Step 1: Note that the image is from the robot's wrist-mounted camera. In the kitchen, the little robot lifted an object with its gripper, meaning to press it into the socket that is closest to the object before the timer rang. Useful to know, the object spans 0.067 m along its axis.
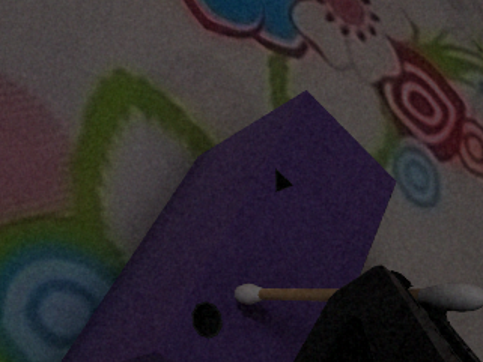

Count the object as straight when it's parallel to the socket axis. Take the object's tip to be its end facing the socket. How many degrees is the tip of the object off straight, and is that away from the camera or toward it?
9°, away from the camera
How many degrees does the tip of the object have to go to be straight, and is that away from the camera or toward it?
9°, toward the camera
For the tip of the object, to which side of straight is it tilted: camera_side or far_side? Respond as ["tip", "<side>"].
["tip", "far_side"]
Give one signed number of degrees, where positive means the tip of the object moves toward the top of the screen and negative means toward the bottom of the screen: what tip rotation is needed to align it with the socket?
-10
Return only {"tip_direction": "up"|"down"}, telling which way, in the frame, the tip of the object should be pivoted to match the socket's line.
{"tip_direction": "down"}
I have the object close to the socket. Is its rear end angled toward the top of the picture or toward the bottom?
Bottom
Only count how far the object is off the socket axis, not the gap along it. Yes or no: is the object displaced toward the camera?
No
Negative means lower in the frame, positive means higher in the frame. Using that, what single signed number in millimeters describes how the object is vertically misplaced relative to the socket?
+2.9 mm
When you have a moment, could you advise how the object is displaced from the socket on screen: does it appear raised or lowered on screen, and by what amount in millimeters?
Raised, 2.9 mm
